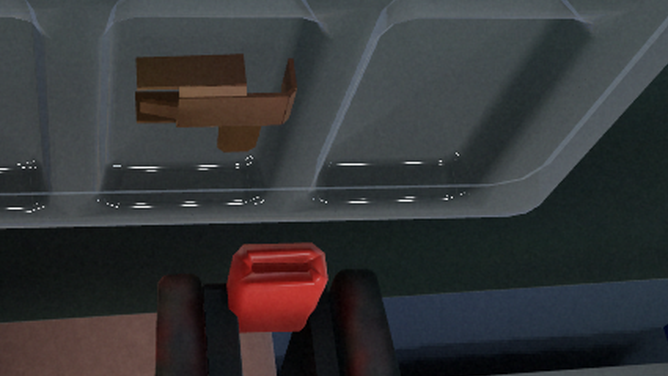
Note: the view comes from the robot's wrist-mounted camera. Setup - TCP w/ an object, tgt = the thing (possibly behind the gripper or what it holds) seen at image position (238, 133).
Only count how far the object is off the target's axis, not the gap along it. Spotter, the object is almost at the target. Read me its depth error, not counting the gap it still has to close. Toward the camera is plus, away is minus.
+6.3 mm

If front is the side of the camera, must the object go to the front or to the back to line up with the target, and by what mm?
To the back, 6.3 mm.

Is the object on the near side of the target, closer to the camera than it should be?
Yes

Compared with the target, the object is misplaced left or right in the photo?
Right
